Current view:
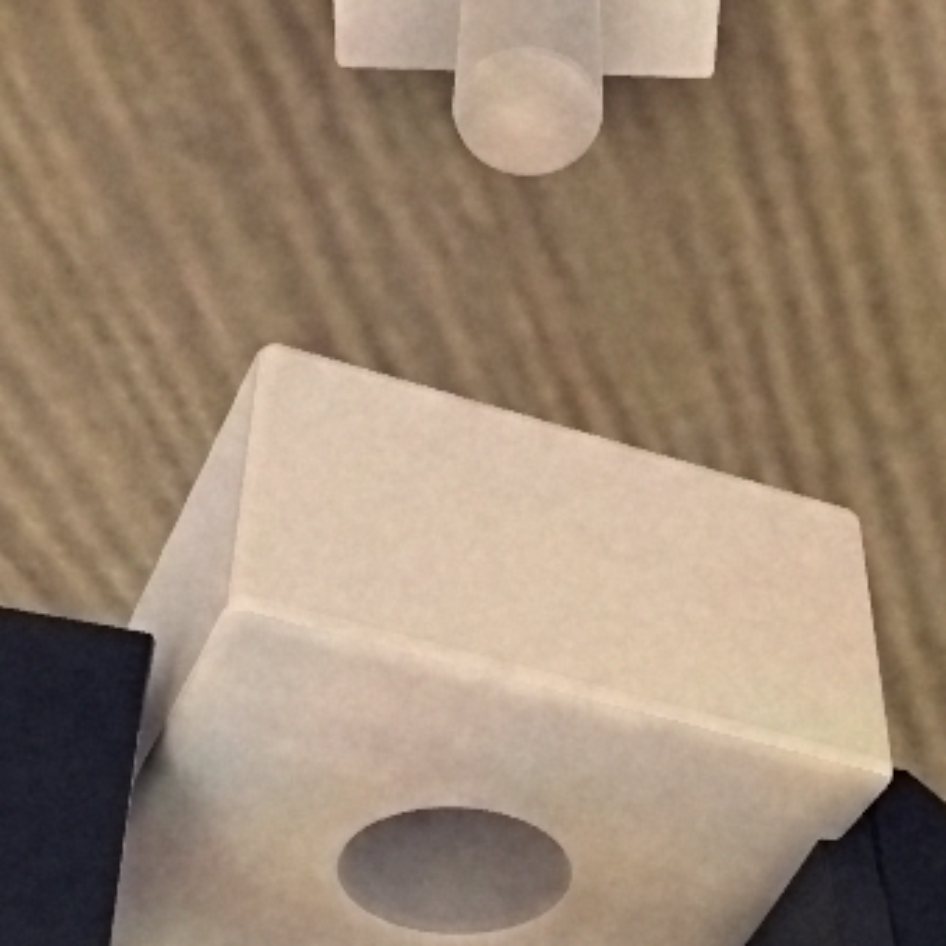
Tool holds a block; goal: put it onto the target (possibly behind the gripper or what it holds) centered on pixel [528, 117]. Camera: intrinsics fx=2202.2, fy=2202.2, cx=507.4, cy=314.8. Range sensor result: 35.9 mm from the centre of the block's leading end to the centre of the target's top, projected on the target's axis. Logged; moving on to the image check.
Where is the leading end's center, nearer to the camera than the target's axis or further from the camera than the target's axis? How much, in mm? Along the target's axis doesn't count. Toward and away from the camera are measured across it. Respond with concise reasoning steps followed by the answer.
Leading end at [461, 607], target at [528, 117]
Gap along the axis ≈ 35.9 mm
Pushed straight on, it lands at [482, 223]
Its miss has a component of 107.8 px further from the camera
Scale that way ≈ 13.93 px/mm
Offset = 107.8 / 13.93 = 7.7 mm
So: 7.7 mm further
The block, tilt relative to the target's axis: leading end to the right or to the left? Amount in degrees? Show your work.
Leading end at [461, 607]
10 mm back along its center line: [455, 778]
If it were straight, that would be at [453, 754]
The difference has a component of 2.8 px to the right
At about 21.76 px/mm, that's 2.8 / 21.76 = 0.1 mm
Its back end leans asin(0.1 / 10) = 1° that way, so its leading end points to the left
So: 1 degree left
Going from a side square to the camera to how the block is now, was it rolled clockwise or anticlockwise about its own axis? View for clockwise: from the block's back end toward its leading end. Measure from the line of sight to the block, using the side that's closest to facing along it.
clockwise
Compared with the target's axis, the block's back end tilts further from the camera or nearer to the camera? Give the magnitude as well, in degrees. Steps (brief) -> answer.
If it were straight, the block would be seen about 42° from end-on
It's seen about 52° from end-on
Its back end leans 52 - 42 = 10° further from the camera, so its leading end points nearer to the camera
So: 10 degrees further
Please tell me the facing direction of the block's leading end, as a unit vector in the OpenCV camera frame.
[0.01, -0.70, 0.72]
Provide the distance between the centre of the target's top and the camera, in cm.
13.5 cm
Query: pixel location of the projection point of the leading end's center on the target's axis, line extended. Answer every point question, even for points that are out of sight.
[519, 487]
